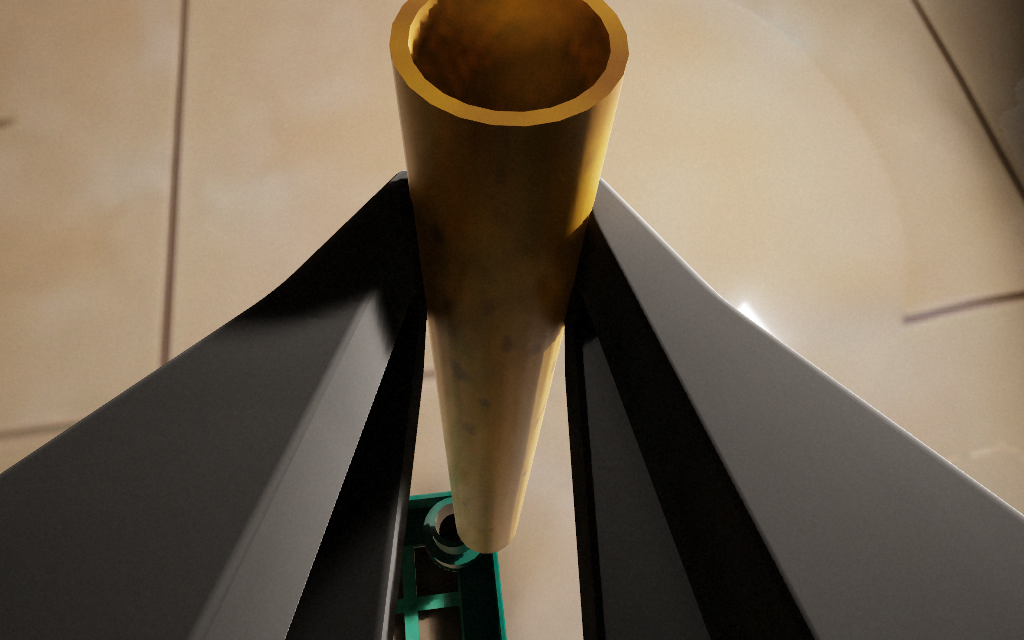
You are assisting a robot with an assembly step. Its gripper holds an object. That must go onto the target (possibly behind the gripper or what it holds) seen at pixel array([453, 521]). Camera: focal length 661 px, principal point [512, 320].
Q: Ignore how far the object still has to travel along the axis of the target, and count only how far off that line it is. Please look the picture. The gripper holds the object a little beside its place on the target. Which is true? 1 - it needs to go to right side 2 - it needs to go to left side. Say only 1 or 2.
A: 2
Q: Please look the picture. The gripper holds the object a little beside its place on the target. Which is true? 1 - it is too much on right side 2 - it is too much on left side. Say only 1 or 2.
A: 1
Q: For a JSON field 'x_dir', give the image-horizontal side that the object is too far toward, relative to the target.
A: right
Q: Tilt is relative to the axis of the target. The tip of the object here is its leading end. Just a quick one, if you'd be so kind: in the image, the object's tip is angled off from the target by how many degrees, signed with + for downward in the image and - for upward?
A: +5°
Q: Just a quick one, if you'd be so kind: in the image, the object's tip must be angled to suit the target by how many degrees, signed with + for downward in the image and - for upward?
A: -5°
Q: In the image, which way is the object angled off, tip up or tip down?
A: Tip down
